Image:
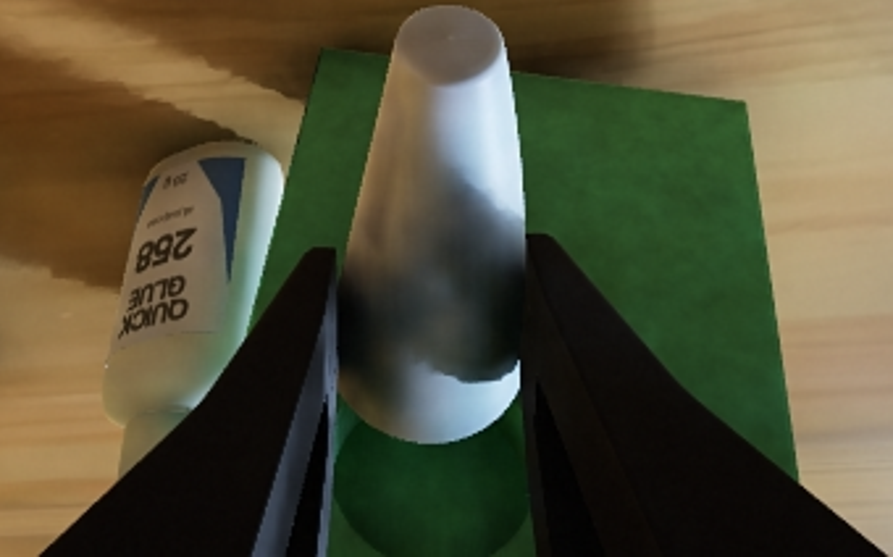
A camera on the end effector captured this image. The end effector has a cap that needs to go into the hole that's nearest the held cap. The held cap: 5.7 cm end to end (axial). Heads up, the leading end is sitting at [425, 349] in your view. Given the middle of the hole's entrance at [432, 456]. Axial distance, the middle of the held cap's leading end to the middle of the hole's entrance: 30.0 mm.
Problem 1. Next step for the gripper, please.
Move the cap 2.4 mm to the right. Then push it straight in.
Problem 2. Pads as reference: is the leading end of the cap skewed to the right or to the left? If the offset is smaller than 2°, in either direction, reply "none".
none
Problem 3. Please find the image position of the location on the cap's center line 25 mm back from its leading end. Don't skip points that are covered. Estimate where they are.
[434, 240]
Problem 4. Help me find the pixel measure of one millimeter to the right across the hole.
7.2
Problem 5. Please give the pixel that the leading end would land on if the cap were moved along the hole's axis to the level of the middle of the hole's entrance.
[416, 446]
